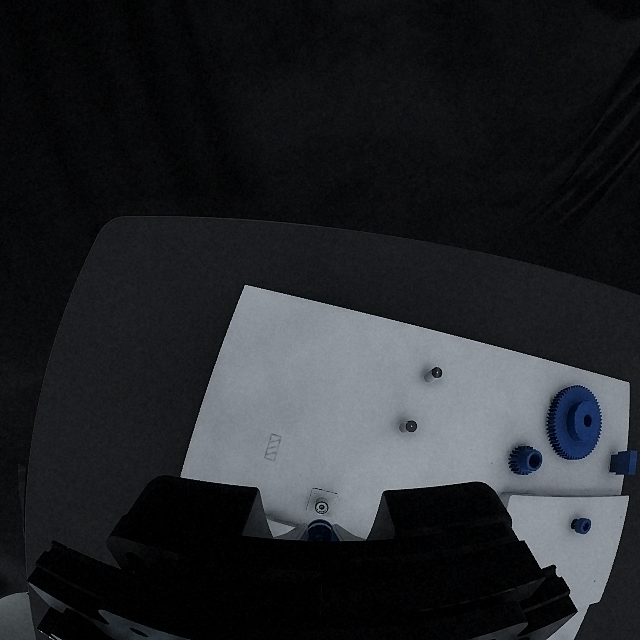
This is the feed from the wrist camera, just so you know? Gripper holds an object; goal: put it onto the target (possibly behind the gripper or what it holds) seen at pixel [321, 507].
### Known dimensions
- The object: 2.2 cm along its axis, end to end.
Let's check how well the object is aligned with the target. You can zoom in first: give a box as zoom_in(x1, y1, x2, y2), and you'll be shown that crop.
zoom_in(270, 470, 370, 570)
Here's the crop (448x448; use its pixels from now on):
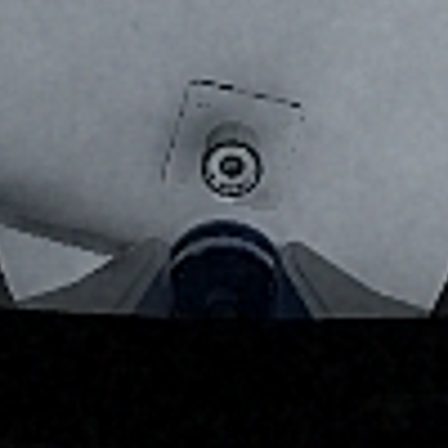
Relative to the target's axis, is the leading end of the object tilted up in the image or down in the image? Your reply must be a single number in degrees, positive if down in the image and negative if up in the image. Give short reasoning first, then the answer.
Leading end at (223, 275)
20 mm back along its center line: (222, 312)
If it were straight, that would be at (220, 328)
The difference has a component of 15.7 px up in the image
At about 8.54 px/mm, that's 15.7 / 8.54 = 1.8 mm
Its rear end leans asin(1.8 / 20) = 5° that way, so its leading end points down in the image
Answer: +5
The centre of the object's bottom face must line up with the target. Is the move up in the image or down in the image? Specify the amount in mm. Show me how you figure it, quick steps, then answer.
Leading end at (223, 275), target at (231, 169)
Gap along the axis ≈ 33.1 mm
Pushed straight on, it lands at (227, 209)
Its miss has a component of 40.2 px down in the image
Scale that way ≈ 6.65 px/mm
Offset = 40.2 / 6.65 = 6.0 mm
Answer: 6.0 mm up
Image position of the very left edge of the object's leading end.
(161, 274)
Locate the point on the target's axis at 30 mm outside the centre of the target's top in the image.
(229, 222)
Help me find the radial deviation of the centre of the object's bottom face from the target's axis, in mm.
6.1
